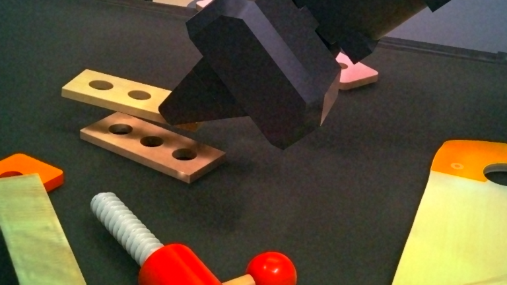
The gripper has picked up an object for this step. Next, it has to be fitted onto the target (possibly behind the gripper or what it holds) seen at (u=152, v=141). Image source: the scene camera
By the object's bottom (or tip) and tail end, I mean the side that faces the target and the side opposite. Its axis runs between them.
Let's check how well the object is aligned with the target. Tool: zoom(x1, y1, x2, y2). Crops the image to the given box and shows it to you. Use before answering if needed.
zoom(20, 0, 290, 270)
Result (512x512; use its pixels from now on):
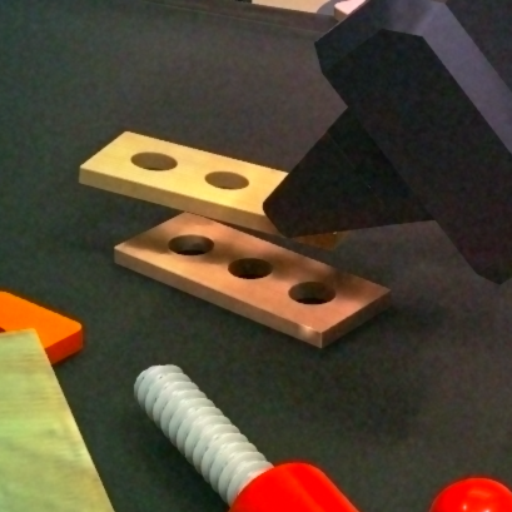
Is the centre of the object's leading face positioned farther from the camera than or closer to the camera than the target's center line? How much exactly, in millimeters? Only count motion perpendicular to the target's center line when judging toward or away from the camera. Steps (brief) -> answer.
Bottom at (224,197), target at (251,268)
Gap along the axis ≈ 15.3 mm
Pushed straight on, it lands at (224,249)
Its miss has a component of 18.6 px farther from the camera
Scale that way ≈ 1.76 px/mm
Offset = 18.6 / 1.76 = 10.6 mm
So: farther, 10.6 mm
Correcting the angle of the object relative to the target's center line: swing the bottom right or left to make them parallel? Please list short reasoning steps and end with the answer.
Bottom at (224,197)
10 mm back along its center line: (228,162)
If it were straight, that would be at (224,162)
The difference has a component of 4.0 px right
At about 3.88 px/mm, that's 4.0 / 3.88 = 1.0 mm
Its tail end leans asin(1.0 / 10) = 6° that way, so its bottom points left
So: right
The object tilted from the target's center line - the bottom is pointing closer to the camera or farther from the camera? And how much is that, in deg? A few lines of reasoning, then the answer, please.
Bottom at (224,197)
10 mm back along its center line: (228,162)
If it were straight, that would be at (224,162)
The difference has a component of 0.4 px farther from the camera
At about 1.62 px/mm, that's 0.4 / 1.62 = 0.2 mm
Its tail end leans asin(0.2 / 10) = 1° that way, so its bottom points closer to the camera
So: closer, 1°
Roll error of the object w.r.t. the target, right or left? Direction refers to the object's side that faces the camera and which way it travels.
right
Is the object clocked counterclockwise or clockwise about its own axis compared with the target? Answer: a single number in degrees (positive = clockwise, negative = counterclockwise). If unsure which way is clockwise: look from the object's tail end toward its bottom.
-19
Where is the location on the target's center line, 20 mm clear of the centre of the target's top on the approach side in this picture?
(251,198)
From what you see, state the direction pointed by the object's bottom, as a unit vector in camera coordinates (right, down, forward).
[-0.15, 0.89, 0.43]
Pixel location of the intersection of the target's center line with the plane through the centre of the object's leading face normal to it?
(251,215)
